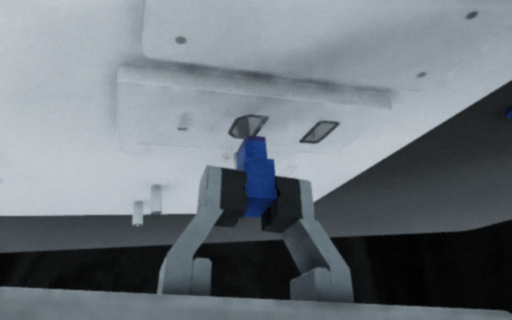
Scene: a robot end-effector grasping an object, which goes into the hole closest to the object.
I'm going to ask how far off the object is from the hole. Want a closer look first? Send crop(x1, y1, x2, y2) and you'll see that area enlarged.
crop(150, 50, 340, 240)
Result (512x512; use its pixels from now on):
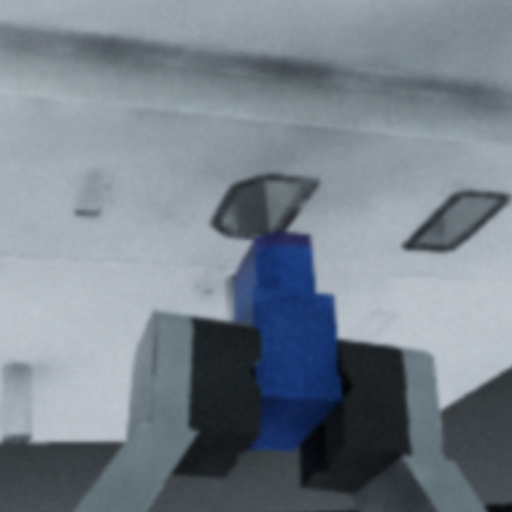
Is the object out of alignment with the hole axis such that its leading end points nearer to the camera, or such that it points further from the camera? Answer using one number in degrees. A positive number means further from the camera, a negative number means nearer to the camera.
6
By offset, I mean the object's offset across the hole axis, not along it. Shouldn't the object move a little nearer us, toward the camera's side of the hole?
No
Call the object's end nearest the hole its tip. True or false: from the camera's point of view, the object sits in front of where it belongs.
True
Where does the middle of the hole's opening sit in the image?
(260, 208)
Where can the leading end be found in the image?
(267, 260)
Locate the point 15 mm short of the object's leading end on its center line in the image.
(275, 347)
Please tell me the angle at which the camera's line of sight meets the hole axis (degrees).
63
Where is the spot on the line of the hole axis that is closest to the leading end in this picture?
(267, 278)
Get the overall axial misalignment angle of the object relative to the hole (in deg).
6
